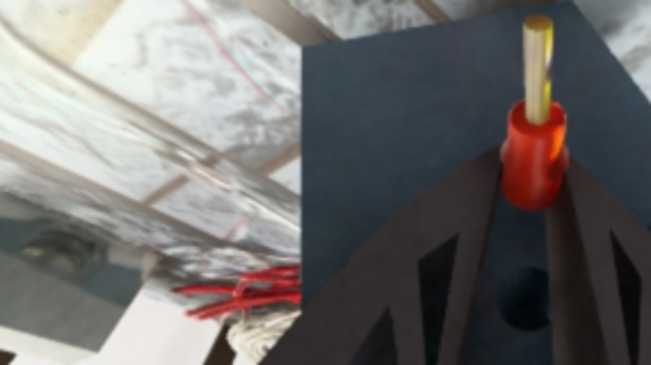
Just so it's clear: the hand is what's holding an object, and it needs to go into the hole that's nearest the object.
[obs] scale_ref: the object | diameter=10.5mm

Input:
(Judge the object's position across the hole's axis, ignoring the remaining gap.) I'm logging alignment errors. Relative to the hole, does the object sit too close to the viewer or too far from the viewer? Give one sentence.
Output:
It sits too far from the viewer.
